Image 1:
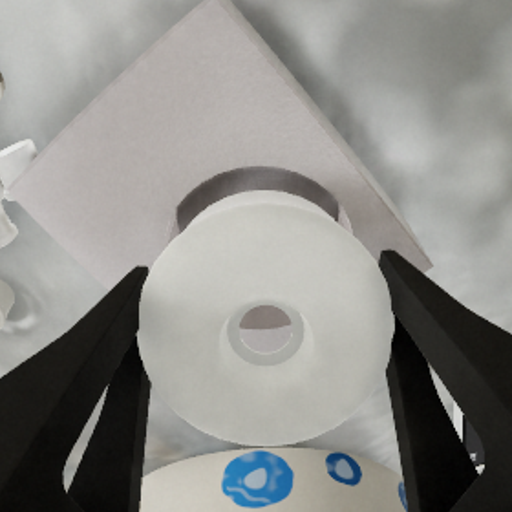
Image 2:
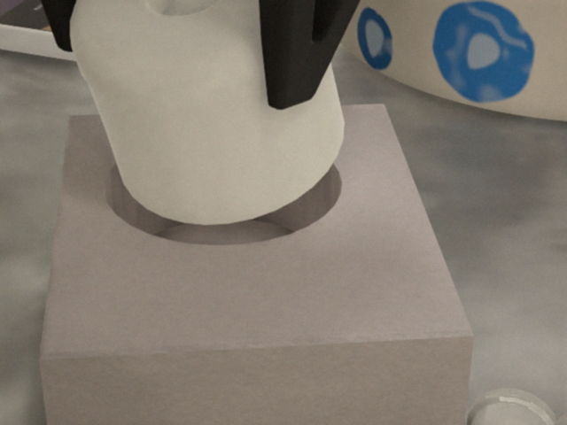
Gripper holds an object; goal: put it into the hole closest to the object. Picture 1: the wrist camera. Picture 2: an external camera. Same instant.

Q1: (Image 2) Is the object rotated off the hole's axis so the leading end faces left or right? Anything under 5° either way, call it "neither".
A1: right
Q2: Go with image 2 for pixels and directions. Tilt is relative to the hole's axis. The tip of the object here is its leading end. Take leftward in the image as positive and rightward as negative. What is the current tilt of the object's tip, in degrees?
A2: -11°
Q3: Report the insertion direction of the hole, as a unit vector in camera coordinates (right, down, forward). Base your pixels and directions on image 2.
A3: [-0.01, 0.86, 0.51]
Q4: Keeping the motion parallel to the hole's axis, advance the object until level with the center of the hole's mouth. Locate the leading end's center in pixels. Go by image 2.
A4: (230, 173)
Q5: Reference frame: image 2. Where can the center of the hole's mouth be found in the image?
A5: (223, 181)
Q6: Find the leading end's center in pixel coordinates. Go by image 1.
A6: (263, 286)
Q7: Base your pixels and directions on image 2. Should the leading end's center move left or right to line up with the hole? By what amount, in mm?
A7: left, 2.0 mm
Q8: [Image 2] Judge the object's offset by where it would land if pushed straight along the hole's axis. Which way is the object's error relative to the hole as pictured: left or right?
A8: Right
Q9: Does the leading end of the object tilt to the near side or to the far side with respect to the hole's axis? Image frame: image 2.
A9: far side
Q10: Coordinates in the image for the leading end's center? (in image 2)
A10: (230, 138)
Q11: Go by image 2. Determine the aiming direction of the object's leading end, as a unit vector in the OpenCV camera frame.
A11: [0.17, 0.67, 0.72]
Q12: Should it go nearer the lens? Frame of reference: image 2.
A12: Yes
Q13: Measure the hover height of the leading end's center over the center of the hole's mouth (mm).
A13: 9.7 mm
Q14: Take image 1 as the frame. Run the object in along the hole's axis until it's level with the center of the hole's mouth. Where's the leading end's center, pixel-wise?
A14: (263, 268)
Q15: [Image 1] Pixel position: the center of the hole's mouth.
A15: (259, 255)
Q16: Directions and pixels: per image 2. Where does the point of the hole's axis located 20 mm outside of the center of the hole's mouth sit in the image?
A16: (221, 109)
